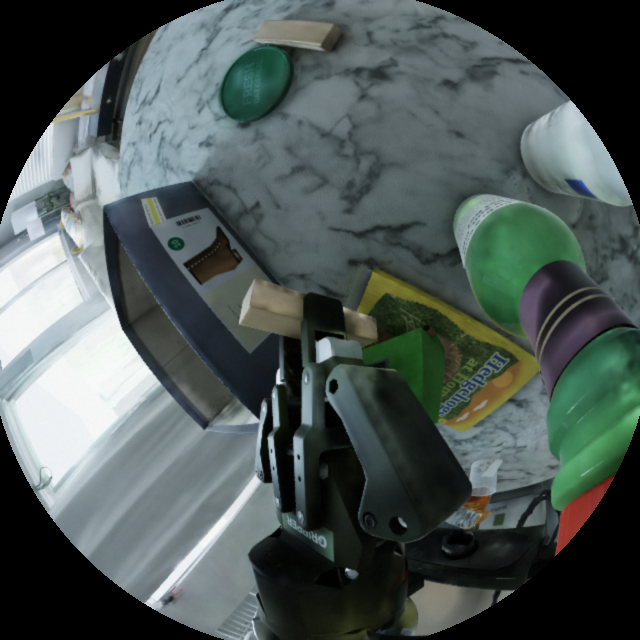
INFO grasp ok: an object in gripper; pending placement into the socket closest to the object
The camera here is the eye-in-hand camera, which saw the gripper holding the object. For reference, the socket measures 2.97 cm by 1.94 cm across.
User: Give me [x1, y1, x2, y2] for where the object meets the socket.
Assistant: [160, 150, 460, 450]
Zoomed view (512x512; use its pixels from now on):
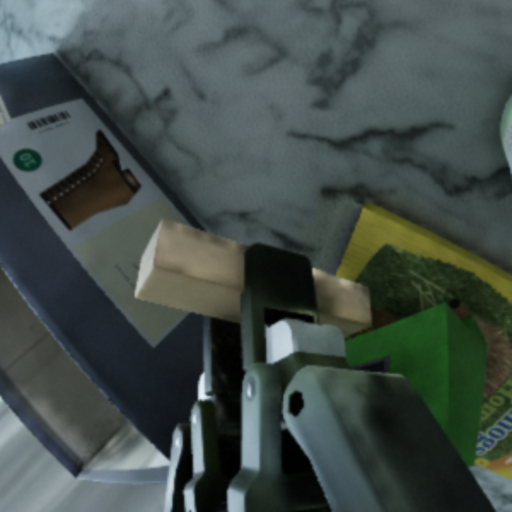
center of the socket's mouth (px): x=355, y=386
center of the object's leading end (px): x=348, y=316
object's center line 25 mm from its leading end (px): x=291, y=301
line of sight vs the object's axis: 52°
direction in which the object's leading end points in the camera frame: [0.87, 0.23, 0.44]
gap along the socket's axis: 35 mm
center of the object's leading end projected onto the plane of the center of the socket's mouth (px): x=399, y=361

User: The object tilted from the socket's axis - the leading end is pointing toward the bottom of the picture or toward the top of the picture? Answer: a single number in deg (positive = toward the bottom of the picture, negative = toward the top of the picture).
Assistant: -21

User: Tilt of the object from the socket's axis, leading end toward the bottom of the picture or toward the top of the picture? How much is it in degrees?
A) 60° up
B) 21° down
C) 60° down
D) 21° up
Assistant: D

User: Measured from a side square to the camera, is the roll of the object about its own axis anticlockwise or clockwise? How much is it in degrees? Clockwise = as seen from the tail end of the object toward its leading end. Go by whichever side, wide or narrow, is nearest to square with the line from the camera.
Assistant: anticlockwise, 27°

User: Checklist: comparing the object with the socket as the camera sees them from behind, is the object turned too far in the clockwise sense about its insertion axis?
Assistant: Yes

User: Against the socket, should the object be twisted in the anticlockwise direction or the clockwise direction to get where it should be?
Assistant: anticlockwise

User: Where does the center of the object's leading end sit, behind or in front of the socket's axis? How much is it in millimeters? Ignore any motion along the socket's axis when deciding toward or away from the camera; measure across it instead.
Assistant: in front, 11 mm

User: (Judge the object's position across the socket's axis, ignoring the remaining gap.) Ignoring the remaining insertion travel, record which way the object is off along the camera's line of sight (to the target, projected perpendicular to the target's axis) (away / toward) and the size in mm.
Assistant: Toward, 11 mm
